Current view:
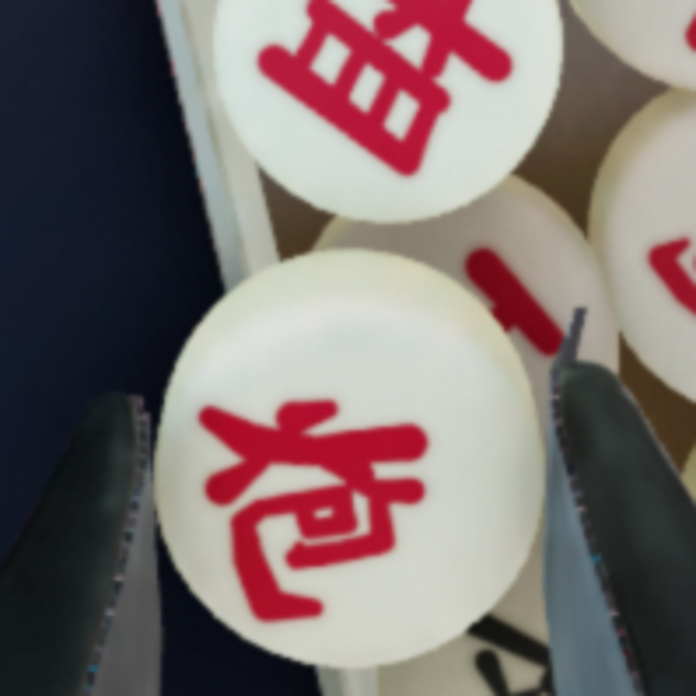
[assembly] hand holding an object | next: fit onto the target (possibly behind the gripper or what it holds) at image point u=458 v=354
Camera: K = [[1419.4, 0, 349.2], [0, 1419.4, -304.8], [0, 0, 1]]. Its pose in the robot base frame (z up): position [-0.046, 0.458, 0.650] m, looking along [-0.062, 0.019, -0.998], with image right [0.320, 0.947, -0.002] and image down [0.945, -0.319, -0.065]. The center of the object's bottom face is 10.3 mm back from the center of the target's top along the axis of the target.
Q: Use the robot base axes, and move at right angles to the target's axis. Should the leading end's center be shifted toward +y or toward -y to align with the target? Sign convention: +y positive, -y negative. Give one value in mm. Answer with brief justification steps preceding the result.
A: Move to the right ≈ 8.7 mm, along [0.23, 0.97, 0.00]
Move away from the viewer ≈ 0.5 mm, along [0.97, -0.23, 0.00]
y: 8.7 × 0.97 + 0.5 × -0.23 = 8.3 mm
So: 8.3

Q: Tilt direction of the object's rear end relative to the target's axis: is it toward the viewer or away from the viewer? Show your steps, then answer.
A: If it were straight, the object would be seen about 23° from end-on
It's seen about 32° from end-on
Its rear end leans 32 - 23 = 9° away from the viewer, so its leading end points toward the viewer
So: Away

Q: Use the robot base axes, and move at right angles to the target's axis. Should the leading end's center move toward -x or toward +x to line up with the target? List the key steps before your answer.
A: Move to the right ≈ 8.7 mm, along [0.23, 0.97, 0.00]
Move away from the viewer ≈ 0.5 mm, along [0.97, -0.23, 0.00]
x: 8.7 × 0.23 + 0.5 × 0.97 = 2.5 mm
So: +x

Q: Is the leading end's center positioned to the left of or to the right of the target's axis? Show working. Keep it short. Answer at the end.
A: Leading end at (349, 414), target at (458, 354)
Gap along the axis ≈ 10.3 mm
Pushed straight on, it lands at (349, 357)
Its miss has a component of 108.6 px to the left
Scale that way ≈ 12.5 px/mm
Offset = 108.6 / 12.5 = 8.7 mm
So: Left

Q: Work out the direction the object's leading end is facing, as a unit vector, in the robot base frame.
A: [-0.14, 0.04, -0.99]

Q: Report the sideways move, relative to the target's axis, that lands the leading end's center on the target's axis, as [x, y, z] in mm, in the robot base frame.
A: [2.5, 8.3, 0.0]

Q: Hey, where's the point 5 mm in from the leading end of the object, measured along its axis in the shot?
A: (349, 457)

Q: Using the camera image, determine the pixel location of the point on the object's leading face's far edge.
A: (365, 584)

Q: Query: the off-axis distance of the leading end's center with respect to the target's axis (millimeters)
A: 8.7
